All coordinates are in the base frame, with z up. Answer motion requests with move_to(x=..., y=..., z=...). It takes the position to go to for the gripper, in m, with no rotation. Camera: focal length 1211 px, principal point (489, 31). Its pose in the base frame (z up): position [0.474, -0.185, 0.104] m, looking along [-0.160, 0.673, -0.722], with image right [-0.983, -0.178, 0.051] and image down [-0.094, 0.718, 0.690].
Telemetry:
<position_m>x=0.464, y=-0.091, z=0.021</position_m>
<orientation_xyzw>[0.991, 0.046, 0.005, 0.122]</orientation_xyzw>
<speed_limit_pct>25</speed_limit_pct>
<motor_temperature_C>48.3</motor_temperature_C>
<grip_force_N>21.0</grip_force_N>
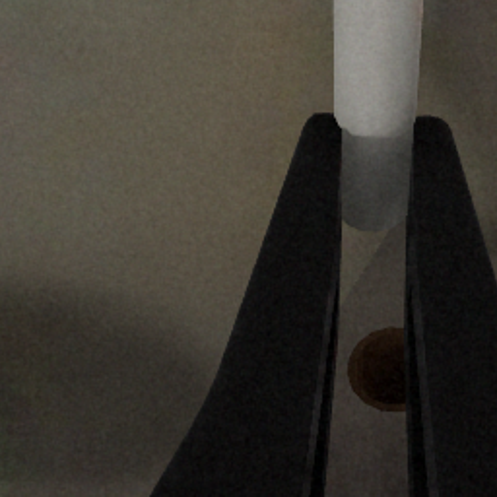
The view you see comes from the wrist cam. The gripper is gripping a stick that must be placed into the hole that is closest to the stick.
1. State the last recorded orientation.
[0.991, 0.046, 0.005, 0.122]

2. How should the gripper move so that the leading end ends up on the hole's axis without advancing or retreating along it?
move_to(x=0.461, y=-0.091, z=0.021)

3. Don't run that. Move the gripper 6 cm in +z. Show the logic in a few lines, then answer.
Now at x=0.464, y=-0.091, z=0.021
Move by x=0.000, y=0.000, z=0.060
x: 0.464 + 0.000 = 0.464
y: -0.091 + 0.000 = -0.091
z: 0.021 + 0.060 = 0.081
So: move_to(x=0.464, y=-0.091, z=0.081)
